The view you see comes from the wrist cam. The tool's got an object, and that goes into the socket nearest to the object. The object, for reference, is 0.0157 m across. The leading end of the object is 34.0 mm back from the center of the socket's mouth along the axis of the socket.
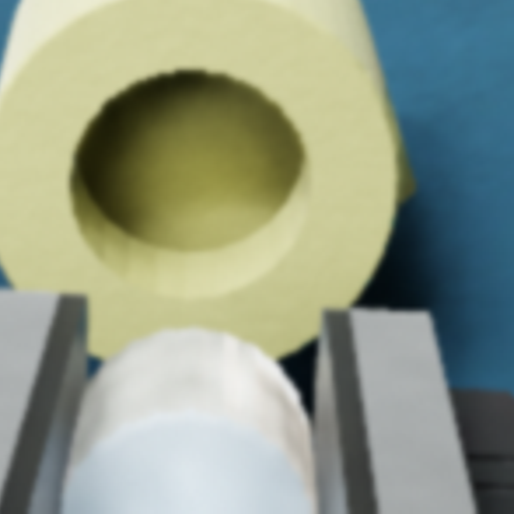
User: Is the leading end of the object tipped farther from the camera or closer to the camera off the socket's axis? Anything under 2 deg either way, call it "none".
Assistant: Farther

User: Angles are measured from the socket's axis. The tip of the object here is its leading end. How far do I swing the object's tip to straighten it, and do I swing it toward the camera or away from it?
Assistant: 7°, toward the camera

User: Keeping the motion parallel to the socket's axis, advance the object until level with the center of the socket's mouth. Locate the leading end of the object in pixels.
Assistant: (189,251)

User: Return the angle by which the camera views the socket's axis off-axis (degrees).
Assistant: 20

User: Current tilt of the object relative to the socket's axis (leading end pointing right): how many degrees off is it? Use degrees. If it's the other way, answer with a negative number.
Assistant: 1

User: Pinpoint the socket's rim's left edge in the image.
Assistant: (69,186)

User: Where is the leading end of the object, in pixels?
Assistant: (189,444)

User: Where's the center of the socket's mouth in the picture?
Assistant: (190,185)

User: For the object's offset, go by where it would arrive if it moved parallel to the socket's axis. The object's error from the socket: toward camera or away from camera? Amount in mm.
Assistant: Away from camera, 5.4 mm.

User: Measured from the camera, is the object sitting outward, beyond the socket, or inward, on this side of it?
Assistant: Outward

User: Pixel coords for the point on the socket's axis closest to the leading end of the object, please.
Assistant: (190,366)

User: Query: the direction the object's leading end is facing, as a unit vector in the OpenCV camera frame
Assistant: [-0.02, -0.11, 0.99]

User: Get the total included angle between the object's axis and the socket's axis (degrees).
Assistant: 7
